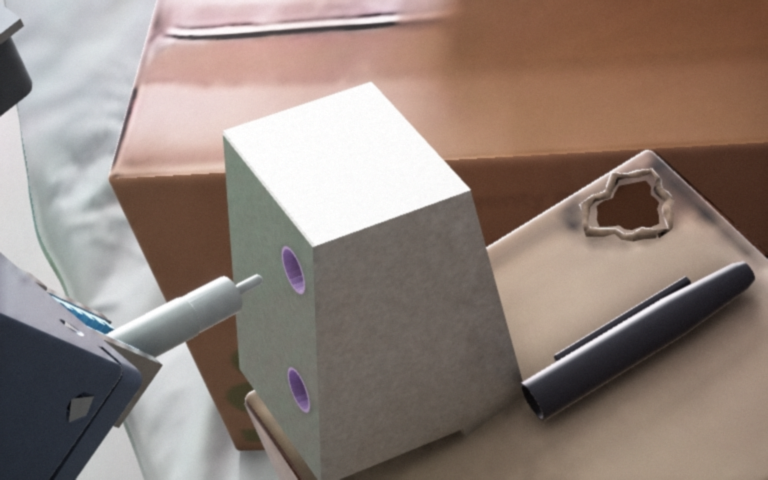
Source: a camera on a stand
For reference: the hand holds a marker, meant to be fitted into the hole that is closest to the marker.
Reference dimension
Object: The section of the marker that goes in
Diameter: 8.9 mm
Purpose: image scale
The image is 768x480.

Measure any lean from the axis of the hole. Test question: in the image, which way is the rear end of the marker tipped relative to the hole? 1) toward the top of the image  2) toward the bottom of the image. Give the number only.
2

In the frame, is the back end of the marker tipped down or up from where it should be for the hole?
down

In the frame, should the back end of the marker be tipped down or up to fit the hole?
up

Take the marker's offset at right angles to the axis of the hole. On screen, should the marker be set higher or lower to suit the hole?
lower

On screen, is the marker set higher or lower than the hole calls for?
higher

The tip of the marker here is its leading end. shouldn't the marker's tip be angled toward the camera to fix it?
yes

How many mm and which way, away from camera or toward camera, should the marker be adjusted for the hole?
5 mm away from the camera.

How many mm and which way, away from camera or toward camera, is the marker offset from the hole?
5 mm toward the camera.

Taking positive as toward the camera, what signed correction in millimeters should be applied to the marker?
-5 mm
